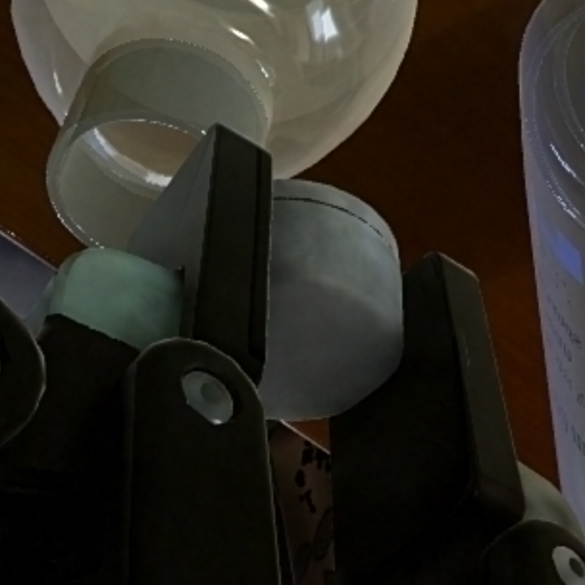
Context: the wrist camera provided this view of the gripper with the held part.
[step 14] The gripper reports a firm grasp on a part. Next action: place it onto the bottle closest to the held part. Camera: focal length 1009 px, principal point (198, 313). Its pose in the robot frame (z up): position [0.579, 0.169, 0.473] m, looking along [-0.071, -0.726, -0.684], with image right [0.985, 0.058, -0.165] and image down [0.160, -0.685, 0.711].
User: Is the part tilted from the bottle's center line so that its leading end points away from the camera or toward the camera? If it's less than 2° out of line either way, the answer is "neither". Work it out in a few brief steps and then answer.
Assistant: If it were straight, the part would be seen about 43° from end-on
It's seen about 43° from end-on
Its rear end leans 43 - 43 = 0°
So: neither

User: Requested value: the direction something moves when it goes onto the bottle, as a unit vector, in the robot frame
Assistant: [0.00, 0.00, -1.00]

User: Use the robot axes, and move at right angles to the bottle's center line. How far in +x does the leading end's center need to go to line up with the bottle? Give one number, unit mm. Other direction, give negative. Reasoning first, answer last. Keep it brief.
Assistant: Move right ≈ -18.7 mm, along [1.00, -0.10, 0.00]
Move away from the camera ≈ -2.2 mm, along [-0.10, -1.00, 0.00]
x: -18.7 × 1.0 + -2.2 × -0.1 = -18.5 mm
So: -18.5

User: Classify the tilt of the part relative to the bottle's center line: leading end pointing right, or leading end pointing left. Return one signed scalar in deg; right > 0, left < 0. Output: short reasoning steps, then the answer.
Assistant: Leading end at (289, 262)
10 mm back along its center line: (286, 321)
If it were straight, that would be at (280, 320)
The difference has a component of 6.0 px right
At about 8.64 px/mm, that's 6.0 / 8.64 = 0.7 mm
Its rear end leans asin(0.7 / 10) = 4° that way, so its leading end points left
So: -4

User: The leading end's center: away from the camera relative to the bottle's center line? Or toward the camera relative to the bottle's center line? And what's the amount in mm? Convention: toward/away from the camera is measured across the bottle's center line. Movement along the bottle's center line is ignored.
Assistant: away, 2.2 mm

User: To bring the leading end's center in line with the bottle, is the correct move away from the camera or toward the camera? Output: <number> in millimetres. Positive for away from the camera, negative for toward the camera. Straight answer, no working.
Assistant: -2.2

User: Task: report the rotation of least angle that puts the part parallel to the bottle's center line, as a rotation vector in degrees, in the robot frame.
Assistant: [0, -4, 0]

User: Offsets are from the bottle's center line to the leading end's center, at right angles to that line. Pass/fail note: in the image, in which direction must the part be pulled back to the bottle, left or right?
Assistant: Left
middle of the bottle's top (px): (148, 197)
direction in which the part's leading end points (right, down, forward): [0.09, -0.72, 0.69]
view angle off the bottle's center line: 41°
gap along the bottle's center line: 3.2 mm
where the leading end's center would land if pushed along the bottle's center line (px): (291, 244)
